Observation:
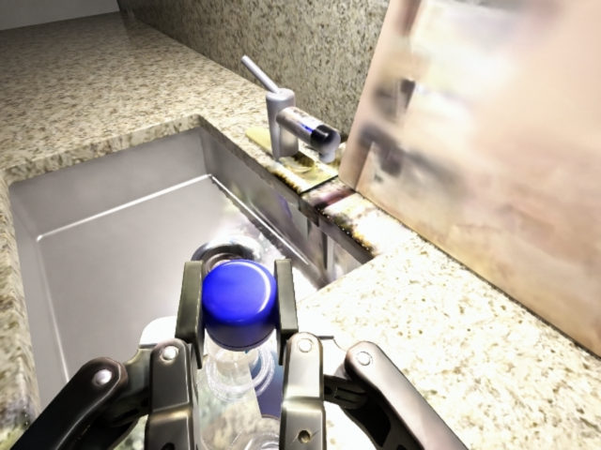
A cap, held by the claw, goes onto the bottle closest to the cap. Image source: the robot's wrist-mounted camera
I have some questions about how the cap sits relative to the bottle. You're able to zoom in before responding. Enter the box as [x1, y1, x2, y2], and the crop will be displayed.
[160, 240, 360, 440]
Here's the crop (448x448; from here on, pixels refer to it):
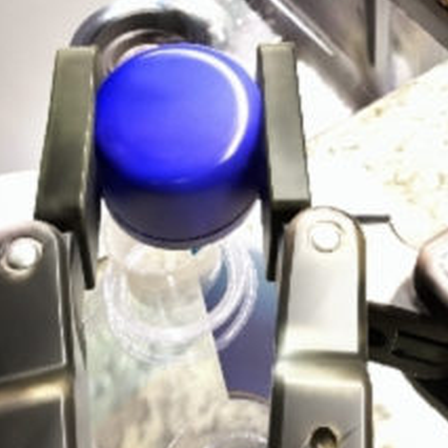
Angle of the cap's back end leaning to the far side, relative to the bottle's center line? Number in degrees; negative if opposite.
-9.9
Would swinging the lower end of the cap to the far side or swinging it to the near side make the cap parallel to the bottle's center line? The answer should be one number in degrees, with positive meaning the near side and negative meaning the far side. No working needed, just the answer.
+9.9
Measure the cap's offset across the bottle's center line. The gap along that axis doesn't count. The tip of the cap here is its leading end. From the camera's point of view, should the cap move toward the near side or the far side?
Toward the far side.
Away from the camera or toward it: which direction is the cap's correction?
Away from the camera.
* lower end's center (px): [183, 173]
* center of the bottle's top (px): [162, 224]
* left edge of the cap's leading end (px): [102, 196]
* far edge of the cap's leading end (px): [166, 107]
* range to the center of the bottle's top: 19.5 cm
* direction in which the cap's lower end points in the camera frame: [-0.06, 0.67, 0.74]
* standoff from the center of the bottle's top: 24.3 mm
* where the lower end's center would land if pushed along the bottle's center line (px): [200, 245]
